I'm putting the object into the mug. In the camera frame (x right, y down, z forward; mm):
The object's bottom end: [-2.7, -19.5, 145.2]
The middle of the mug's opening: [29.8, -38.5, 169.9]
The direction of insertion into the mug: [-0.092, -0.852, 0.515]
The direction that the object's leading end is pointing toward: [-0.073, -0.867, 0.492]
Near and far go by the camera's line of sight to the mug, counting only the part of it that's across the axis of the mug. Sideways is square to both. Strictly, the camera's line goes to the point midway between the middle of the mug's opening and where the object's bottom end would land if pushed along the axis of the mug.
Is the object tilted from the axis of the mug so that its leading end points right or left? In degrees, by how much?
right, 1.4°

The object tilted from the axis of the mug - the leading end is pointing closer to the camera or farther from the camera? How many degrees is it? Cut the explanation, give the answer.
closer, 1.3°

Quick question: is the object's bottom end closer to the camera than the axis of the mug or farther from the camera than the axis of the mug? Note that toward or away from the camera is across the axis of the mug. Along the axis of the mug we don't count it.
closer

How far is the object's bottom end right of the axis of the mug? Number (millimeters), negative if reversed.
-32.3
